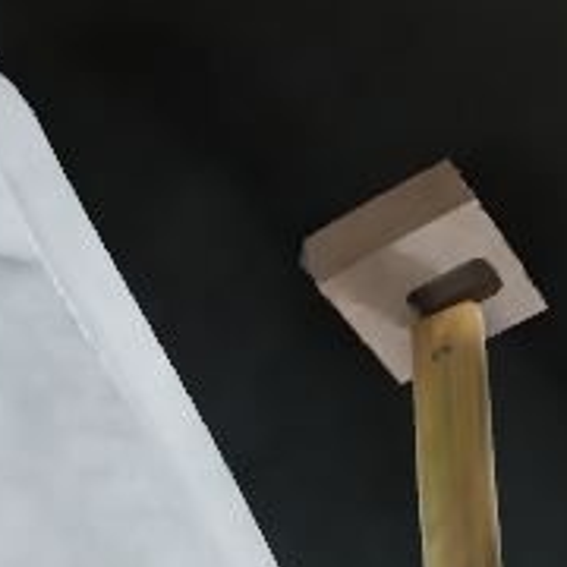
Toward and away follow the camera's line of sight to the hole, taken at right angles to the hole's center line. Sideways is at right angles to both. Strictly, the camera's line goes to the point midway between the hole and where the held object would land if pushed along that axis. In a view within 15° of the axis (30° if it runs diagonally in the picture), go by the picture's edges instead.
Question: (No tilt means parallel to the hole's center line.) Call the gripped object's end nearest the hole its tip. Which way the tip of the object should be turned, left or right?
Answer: It should be turned to the left.

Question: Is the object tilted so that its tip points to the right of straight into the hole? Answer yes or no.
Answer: yes

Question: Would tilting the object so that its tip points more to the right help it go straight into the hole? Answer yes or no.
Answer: no

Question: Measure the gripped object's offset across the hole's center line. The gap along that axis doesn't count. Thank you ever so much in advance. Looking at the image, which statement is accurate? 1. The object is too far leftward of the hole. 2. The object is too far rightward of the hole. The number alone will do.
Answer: 1

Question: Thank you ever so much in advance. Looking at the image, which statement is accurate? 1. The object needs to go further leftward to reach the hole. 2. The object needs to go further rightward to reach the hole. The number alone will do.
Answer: 2

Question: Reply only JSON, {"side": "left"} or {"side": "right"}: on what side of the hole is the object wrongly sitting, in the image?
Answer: {"side": "left"}

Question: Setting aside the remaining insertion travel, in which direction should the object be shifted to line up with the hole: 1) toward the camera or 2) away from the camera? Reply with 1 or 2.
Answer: 1

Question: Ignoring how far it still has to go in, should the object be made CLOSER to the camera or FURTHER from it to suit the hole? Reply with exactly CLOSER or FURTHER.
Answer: CLOSER

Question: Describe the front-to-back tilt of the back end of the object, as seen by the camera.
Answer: Leaning away from the camera
